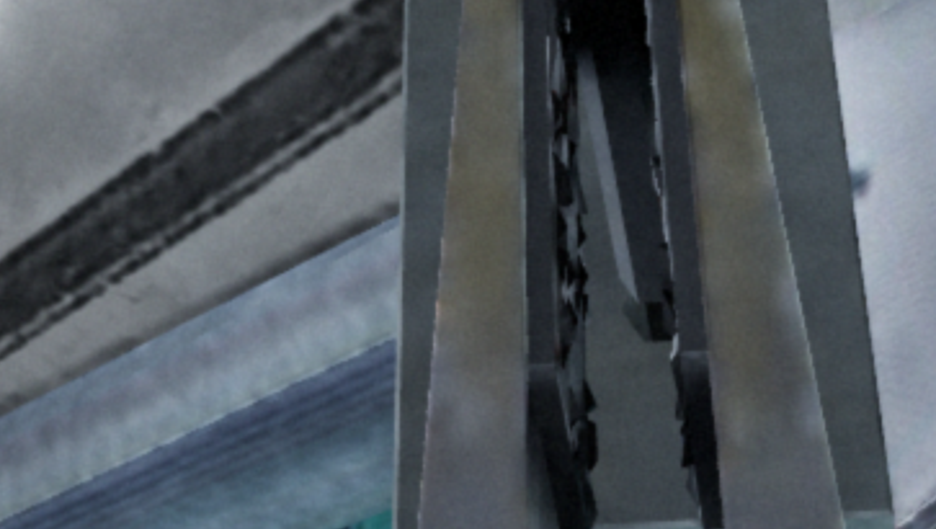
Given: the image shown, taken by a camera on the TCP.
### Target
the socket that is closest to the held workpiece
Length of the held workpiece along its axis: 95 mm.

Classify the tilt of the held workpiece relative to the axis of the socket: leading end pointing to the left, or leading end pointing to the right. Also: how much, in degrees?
0 degrees
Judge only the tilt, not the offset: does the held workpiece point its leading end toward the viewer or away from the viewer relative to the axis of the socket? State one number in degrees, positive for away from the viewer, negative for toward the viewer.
1
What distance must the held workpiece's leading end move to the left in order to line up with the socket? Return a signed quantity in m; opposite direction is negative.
-0.0005
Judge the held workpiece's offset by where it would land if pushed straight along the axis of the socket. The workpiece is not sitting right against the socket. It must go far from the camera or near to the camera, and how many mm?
Far from the camera, by 3.4 mm.
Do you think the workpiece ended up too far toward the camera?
Yes
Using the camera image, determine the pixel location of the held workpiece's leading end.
(654, 276)
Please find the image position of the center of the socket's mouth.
(664, 306)
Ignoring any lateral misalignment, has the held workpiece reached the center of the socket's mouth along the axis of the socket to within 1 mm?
No
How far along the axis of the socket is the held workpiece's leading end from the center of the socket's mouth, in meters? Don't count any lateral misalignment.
0.0133 m
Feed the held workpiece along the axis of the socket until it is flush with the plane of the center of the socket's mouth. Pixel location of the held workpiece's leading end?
(663, 332)
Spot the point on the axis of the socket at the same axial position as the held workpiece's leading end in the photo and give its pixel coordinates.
(655, 249)
